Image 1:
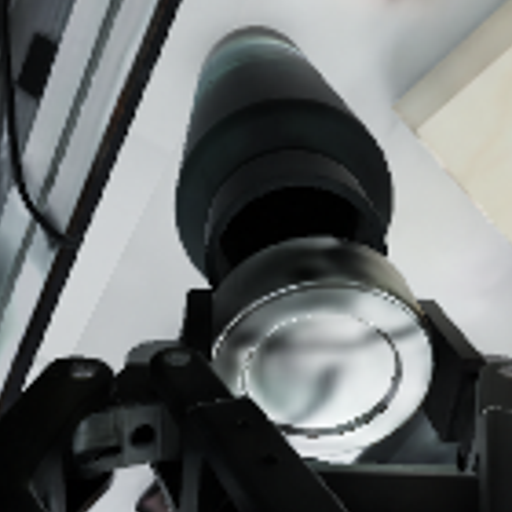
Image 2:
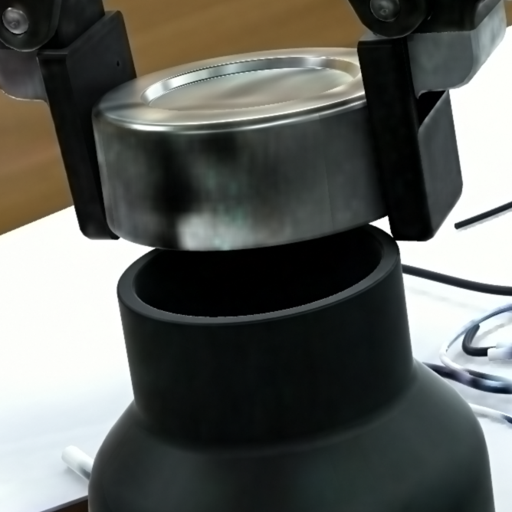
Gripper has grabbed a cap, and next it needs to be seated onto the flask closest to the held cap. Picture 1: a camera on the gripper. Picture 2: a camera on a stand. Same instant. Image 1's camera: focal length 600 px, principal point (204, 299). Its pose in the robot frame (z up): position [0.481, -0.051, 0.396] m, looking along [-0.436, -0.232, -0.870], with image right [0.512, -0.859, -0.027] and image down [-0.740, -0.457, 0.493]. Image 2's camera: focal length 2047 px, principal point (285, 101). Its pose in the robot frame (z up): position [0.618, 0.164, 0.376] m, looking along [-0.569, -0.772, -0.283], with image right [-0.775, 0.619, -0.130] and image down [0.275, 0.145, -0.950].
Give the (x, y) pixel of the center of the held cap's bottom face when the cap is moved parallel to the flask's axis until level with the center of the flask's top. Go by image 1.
(306, 318)

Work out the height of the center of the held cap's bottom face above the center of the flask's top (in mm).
5.0 mm

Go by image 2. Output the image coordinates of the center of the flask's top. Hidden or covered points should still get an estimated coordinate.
(257, 265)

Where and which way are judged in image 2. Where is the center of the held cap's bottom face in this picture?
(265, 201)

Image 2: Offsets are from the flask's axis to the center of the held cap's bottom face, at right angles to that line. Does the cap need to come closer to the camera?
Yes.

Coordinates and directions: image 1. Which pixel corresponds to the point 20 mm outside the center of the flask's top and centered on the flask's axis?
(304, 299)

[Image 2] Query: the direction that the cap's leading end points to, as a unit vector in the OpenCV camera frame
[0.12, 0.97, 0.22]

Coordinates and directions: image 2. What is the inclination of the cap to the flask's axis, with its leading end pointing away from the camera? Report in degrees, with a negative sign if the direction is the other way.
-3.6

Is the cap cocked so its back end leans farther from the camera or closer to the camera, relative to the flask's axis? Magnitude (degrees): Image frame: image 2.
Farther, 3.6 degrees

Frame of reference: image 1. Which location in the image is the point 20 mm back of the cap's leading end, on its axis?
(319, 375)

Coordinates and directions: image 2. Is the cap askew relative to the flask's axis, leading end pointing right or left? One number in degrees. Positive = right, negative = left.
-0.6

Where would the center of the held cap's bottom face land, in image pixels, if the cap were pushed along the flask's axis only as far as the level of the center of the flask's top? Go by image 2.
(269, 227)

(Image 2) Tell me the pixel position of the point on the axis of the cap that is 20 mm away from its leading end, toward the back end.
(251, 93)

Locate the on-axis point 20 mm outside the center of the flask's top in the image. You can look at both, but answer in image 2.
(241, 154)

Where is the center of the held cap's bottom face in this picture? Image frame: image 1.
(308, 327)

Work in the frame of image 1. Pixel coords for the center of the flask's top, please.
(295, 262)

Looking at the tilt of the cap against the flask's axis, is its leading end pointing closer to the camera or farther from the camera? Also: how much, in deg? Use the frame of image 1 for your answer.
Closer, 3.6 degrees

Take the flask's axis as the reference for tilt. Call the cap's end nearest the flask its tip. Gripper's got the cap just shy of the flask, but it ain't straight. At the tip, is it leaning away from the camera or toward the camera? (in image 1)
Toward
